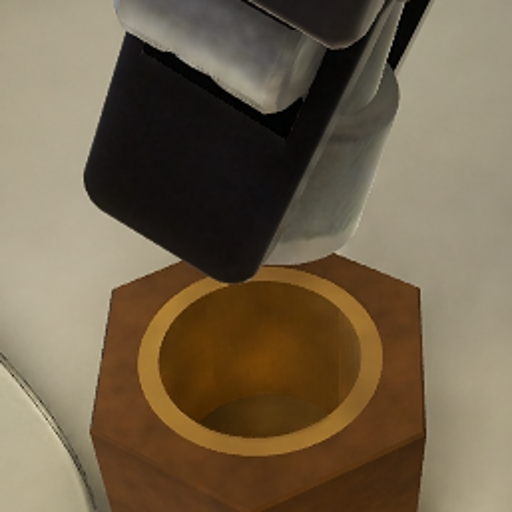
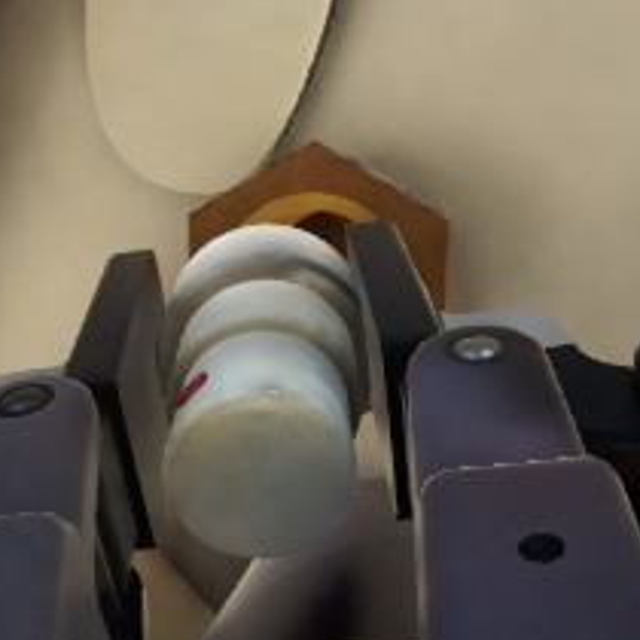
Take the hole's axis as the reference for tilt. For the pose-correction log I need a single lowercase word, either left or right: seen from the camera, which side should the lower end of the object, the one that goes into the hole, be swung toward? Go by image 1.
right
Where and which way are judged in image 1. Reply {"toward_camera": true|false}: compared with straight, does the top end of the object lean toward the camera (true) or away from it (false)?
{"toward_camera": false}
